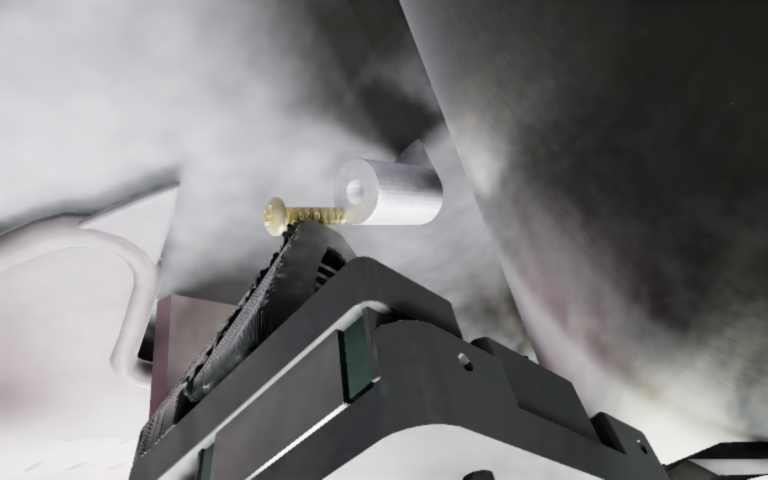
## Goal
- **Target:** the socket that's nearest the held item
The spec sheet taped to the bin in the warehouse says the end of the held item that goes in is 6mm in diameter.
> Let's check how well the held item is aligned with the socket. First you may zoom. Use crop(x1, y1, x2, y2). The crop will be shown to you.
crop(260, 150, 410, 300)
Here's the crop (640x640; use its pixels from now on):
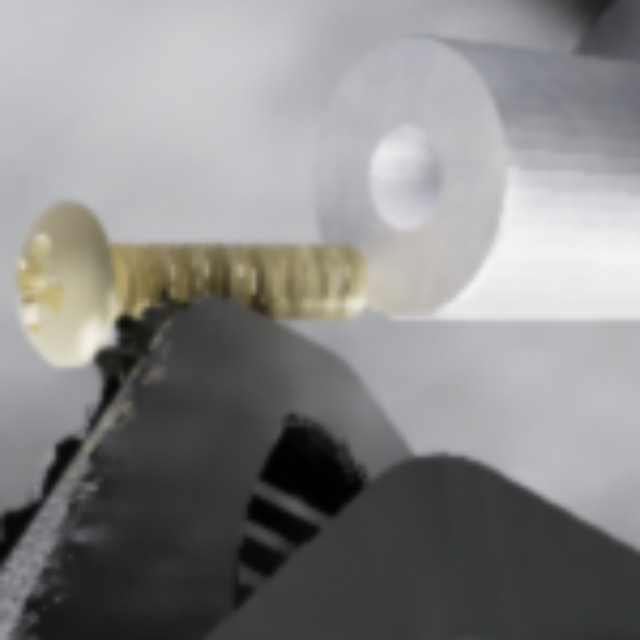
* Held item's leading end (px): [346, 281]
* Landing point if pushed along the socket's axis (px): [350, 281]
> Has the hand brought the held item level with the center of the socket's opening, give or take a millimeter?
Yes
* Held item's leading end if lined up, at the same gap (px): [401, 177]
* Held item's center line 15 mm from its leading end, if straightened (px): [197, 280]
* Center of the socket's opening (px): [405, 177]
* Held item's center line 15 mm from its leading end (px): [186, 283]
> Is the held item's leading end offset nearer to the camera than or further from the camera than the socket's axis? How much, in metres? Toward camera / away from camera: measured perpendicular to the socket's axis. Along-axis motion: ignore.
0.006 m further
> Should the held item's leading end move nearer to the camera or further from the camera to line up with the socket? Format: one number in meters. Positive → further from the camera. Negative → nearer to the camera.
-0.006
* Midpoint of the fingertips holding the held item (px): [254, 339]
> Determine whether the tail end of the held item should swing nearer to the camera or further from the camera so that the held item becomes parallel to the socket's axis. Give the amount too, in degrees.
6° nearer
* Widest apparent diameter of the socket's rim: 104 px
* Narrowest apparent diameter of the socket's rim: 71 px
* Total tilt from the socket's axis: 6°
